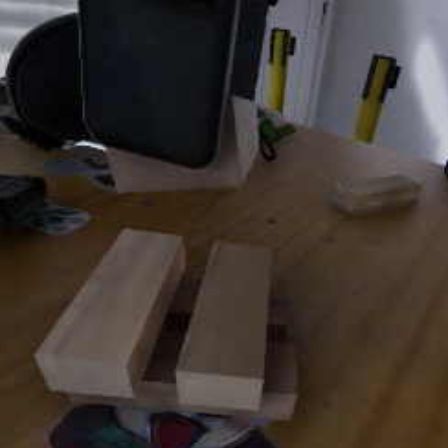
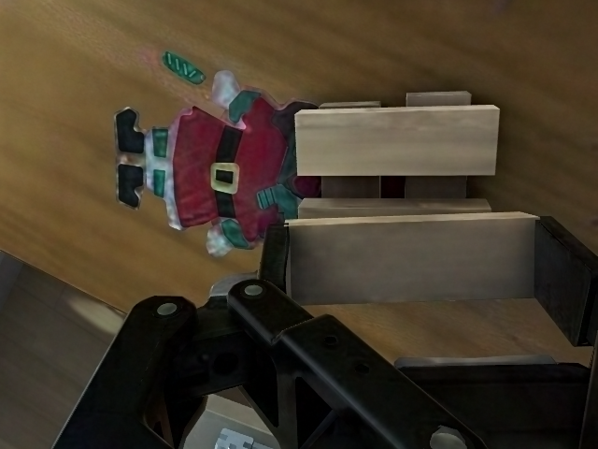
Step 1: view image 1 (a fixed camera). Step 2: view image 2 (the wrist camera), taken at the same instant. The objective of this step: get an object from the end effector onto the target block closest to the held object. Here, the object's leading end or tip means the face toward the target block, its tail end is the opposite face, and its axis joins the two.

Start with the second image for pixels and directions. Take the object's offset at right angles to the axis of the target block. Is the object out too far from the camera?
No

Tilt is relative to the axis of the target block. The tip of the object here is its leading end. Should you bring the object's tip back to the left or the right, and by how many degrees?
The right, 10.2°

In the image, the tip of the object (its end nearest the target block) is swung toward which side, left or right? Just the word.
left

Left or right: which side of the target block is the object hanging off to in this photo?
right

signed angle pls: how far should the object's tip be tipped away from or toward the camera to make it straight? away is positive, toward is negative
-10.9°

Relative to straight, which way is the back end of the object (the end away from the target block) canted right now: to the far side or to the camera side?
Camera side
